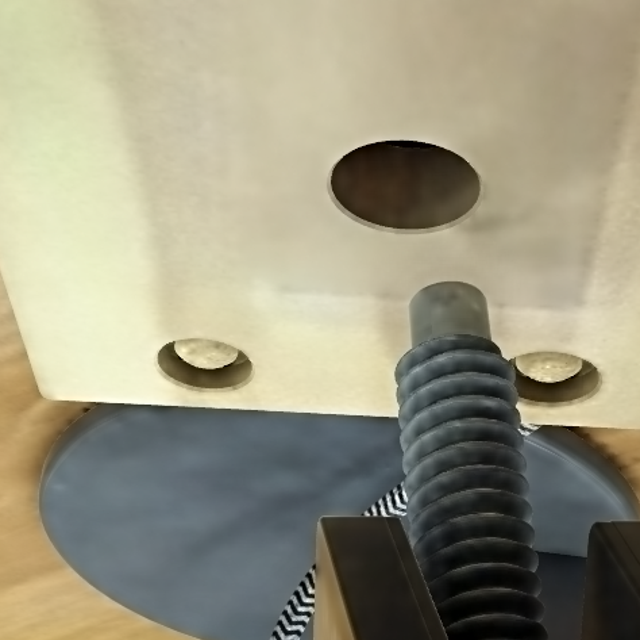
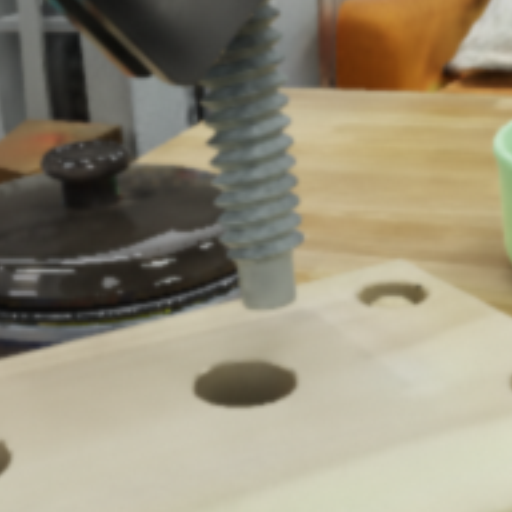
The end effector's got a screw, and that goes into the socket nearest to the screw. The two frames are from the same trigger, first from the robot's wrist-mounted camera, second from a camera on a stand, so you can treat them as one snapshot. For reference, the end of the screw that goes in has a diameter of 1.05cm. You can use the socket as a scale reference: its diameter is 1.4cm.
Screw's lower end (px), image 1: x=446, y=301
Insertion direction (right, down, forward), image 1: [0.12, -0.86, 0.49]
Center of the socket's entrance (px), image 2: x=244, y=382
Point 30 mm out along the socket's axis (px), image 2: x=231, y=153
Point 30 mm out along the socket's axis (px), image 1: x=381, y=465
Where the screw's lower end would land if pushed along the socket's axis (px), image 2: x=272, y=358
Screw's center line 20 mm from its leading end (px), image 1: x=466, y=484
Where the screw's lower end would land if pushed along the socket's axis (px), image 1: x=451, y=230
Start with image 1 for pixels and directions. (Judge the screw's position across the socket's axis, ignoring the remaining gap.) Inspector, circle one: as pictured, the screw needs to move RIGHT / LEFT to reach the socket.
Left
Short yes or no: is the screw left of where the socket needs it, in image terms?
No
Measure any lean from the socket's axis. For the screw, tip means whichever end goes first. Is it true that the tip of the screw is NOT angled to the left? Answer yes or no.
no
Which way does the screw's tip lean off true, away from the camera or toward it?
Away
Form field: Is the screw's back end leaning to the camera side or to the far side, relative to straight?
The back end leans 2° to the camera side.
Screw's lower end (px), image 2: x=269, y=303
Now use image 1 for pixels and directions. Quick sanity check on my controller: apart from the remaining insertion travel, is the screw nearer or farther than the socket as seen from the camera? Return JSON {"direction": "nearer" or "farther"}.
{"direction": "farther"}
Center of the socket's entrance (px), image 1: x=405, y=188
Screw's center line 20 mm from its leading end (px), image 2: x=250, y=149
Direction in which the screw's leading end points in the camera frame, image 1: [-0.02, -0.85, 0.53]
